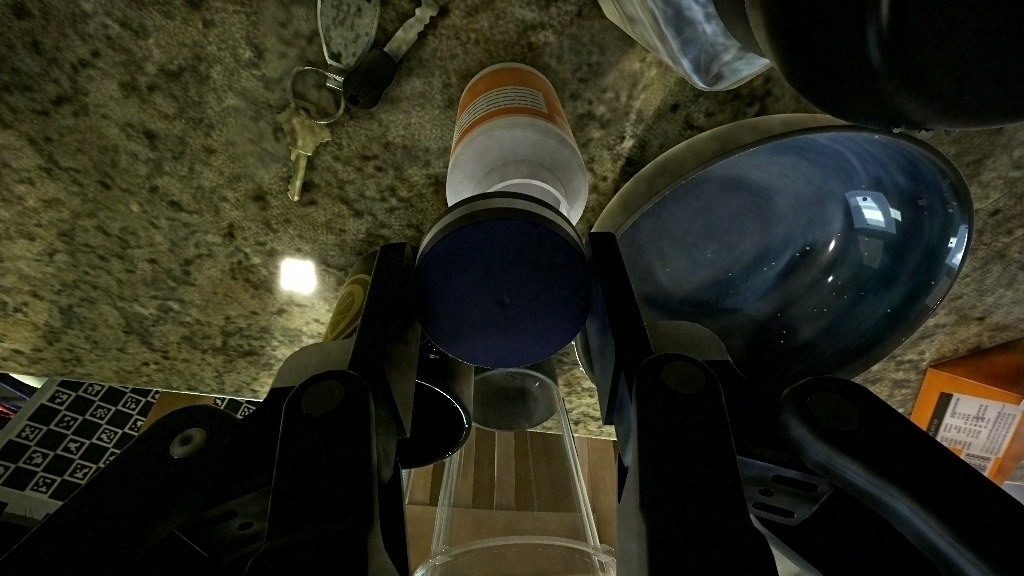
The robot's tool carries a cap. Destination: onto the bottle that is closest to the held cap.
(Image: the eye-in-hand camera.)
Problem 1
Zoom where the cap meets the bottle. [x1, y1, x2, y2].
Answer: [370, 10, 690, 330]
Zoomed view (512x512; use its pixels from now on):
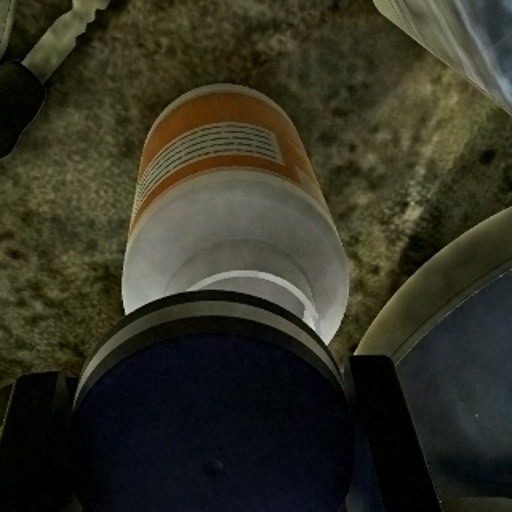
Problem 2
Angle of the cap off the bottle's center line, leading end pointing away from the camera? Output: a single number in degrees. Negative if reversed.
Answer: 6.3
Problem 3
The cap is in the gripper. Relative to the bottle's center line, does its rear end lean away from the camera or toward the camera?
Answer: Toward
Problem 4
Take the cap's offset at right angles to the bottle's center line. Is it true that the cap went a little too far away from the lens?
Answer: No
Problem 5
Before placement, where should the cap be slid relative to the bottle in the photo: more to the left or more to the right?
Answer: It should be slid more to the right.
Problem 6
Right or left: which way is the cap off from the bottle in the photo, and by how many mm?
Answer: Left, 6 mm
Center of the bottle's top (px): (241, 344)
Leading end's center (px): (211, 416)
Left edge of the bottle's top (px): (160, 350)
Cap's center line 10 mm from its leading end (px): (212, 453)
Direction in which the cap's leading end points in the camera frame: [-0.04, -0.54, 0.84]
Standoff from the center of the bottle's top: 36 mm
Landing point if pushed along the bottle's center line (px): (206, 302)
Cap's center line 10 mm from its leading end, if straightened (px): (212, 460)
